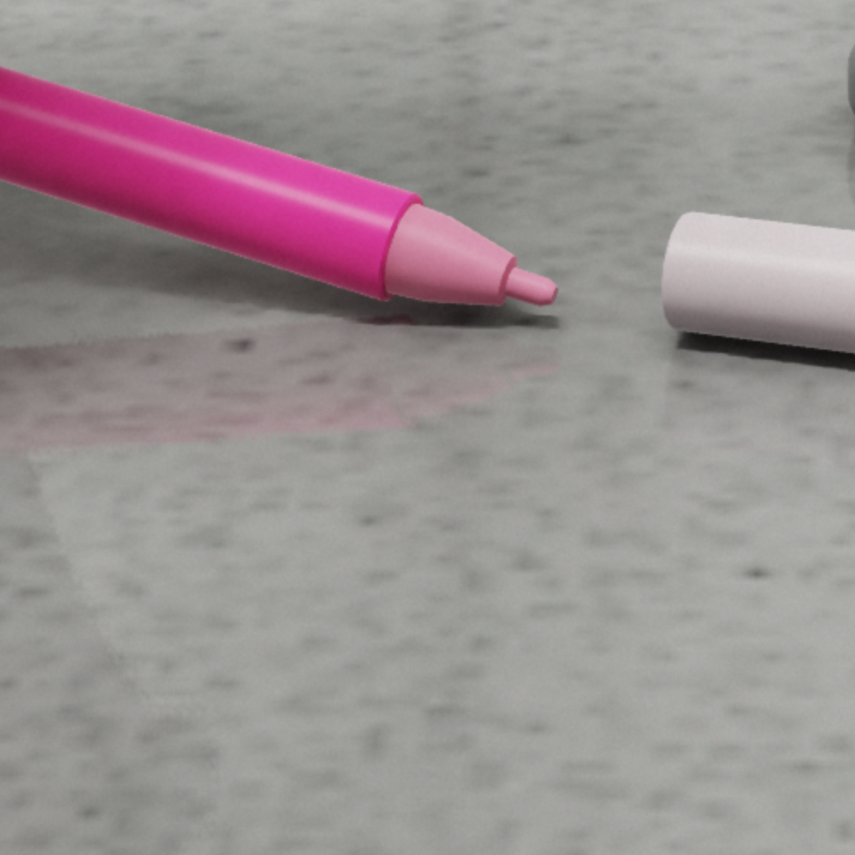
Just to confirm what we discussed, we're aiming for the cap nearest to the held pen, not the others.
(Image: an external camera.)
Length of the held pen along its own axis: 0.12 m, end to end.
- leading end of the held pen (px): x=554, y=295
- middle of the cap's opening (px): x=682, y=270
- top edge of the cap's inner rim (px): x=688, y=218
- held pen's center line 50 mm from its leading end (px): x=223, y=192
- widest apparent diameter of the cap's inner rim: 106 px
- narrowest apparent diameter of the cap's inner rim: 34 px
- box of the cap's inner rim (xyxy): [663, 218, 700, 323]
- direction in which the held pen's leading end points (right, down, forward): [0.91, 0.30, -0.27]
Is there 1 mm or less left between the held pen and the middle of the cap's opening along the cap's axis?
no
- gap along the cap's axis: 17 mm
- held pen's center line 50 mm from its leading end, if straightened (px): x=226, y=254
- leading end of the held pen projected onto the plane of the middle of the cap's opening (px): x=670, y=310
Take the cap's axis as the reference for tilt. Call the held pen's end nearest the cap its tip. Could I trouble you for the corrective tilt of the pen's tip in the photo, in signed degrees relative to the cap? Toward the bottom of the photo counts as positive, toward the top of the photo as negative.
-10°
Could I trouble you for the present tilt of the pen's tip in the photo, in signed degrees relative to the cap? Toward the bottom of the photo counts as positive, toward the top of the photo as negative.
+10°
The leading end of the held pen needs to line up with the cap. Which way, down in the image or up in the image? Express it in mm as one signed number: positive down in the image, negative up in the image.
-5
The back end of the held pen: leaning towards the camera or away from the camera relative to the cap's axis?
towards
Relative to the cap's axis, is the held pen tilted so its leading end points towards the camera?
no
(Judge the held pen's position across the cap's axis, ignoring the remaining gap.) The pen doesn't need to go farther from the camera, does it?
Yes, it does.
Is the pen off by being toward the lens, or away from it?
Toward the lens, 3 mm.
